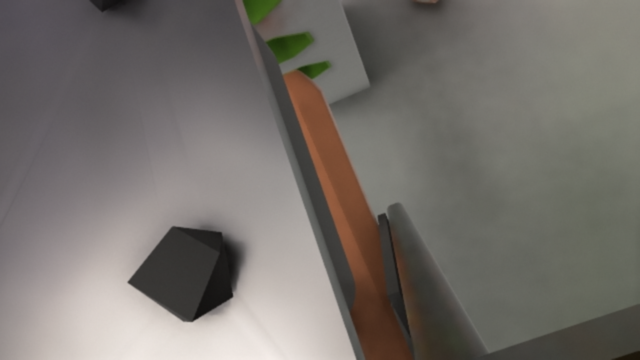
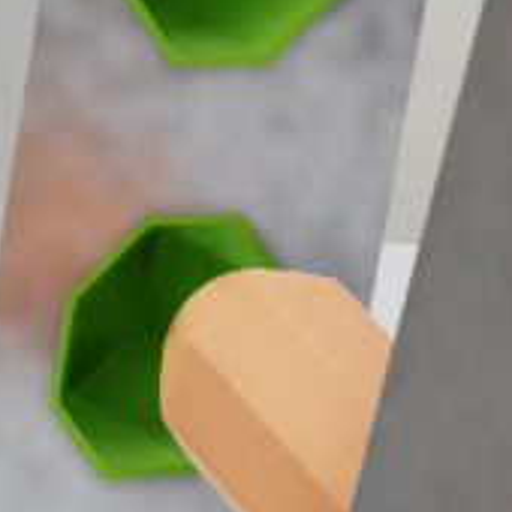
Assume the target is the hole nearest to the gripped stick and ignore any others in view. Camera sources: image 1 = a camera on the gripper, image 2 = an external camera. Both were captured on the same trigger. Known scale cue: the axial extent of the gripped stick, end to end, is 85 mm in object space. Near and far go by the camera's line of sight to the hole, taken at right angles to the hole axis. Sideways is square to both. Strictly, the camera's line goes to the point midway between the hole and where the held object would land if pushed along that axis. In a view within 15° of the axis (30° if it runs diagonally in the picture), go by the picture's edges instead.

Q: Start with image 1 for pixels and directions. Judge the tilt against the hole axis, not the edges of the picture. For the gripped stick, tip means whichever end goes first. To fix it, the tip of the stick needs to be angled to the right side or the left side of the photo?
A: It needs to be angled to the right side.

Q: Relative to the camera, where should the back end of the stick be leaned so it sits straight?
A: Toward the camera

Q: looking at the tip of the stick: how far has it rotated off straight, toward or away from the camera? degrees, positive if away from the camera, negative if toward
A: -14.5°

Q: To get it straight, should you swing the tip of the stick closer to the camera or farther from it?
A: farther

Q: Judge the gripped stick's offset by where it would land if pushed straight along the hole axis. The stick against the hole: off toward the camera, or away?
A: toward the camera

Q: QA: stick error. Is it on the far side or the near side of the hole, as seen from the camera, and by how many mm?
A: Near side, 3.6 mm
